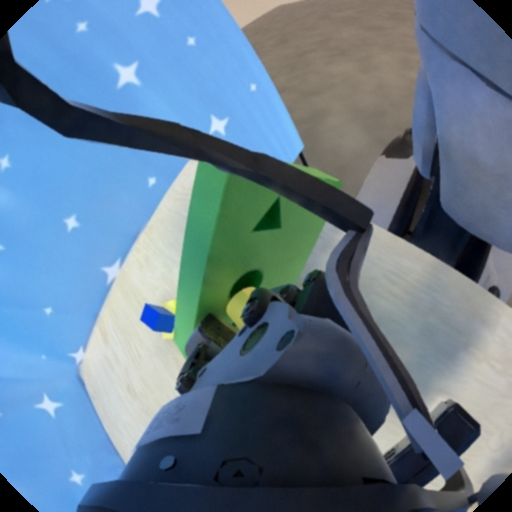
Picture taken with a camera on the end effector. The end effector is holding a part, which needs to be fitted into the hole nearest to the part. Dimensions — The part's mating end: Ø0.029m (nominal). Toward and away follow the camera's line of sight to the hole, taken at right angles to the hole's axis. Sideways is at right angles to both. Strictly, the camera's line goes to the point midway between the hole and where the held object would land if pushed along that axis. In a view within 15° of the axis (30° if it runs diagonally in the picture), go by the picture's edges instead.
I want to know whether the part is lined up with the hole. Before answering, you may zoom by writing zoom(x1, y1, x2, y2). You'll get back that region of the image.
zoom(190, 230, 300, 340)
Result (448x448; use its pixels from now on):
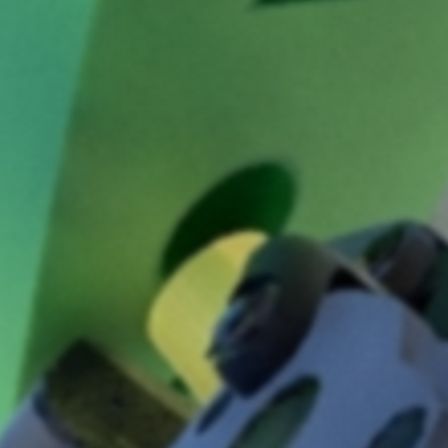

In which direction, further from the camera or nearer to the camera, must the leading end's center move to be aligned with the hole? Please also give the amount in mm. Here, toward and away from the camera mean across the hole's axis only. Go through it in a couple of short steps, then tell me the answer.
Leading end at (213, 292), hole at (230, 232)
Gap along the axis ≈ 0.7 mm
Pushed straight in, it lands at (210, 290)
Its miss has a component of 29.3 px further from the camera
Scale that way ≈ 2.64 px/mm
Offset = 29.3 / 2.64 = 11.1 mm
Answer: 11.1 mm nearer

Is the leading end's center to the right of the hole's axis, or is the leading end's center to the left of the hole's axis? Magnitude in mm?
9.6 mm left
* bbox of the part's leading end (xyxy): [148, 231, 273, 349]
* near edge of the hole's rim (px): (201, 196)
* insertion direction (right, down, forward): [-0.63, -0.56, 0.54]
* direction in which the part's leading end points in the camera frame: [-0.62, -0.55, 0.56]
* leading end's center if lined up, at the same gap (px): (232, 234)
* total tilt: 1 deg
